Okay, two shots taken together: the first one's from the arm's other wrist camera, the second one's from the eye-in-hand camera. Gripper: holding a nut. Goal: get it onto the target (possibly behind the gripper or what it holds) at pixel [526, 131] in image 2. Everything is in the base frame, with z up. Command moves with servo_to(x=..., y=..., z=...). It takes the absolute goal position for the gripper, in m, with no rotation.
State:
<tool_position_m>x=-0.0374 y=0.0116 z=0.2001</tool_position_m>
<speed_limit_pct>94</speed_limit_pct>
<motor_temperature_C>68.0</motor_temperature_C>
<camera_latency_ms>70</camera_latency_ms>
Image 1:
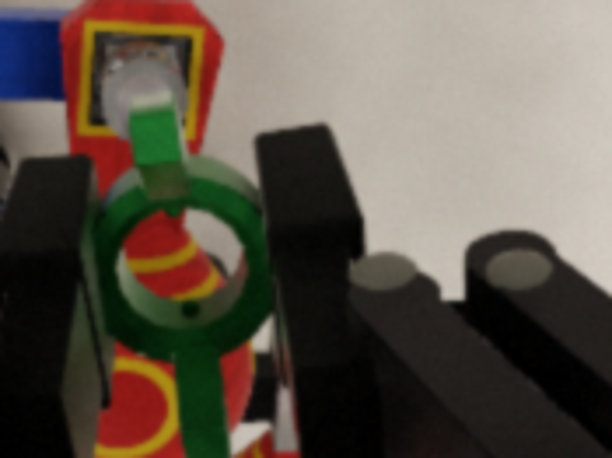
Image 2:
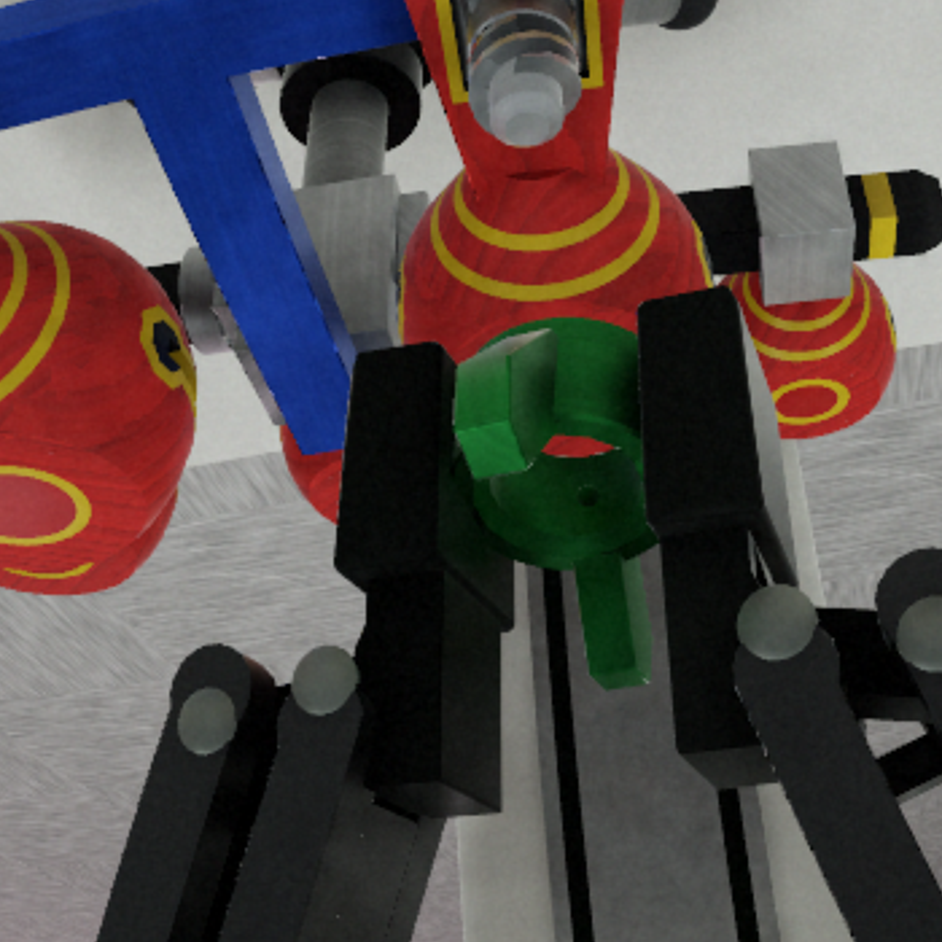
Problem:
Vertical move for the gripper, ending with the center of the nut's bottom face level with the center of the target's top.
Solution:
servo_to(x=-0.0374, y=0.0116, z=0.1711)
